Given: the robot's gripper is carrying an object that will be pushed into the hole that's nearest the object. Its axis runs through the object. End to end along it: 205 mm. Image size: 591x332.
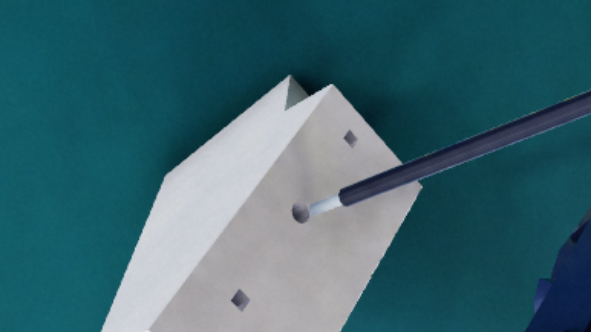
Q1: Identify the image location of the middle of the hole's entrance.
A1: [300, 212]
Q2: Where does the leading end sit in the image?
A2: [313, 209]
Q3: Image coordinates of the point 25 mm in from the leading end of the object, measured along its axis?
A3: [397, 177]
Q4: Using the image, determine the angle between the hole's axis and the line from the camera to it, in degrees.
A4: 44 degrees
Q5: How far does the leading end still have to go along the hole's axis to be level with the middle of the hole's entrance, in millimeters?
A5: 2 mm
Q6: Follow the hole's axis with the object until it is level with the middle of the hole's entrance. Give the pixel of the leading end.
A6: [306, 213]
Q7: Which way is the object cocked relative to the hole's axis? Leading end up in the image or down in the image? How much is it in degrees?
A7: up, 5 degrees
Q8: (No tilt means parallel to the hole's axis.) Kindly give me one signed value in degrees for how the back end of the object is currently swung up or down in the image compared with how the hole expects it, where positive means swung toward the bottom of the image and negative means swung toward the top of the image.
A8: +5°
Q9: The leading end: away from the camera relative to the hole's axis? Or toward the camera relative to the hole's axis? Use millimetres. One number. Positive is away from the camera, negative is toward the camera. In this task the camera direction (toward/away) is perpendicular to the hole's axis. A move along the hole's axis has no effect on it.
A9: 2
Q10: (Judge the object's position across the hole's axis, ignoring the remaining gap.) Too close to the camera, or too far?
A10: Too far.
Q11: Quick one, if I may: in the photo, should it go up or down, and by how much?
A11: Up, 1 mm
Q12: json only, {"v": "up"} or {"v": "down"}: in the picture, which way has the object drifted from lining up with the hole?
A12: {"v": "down"}
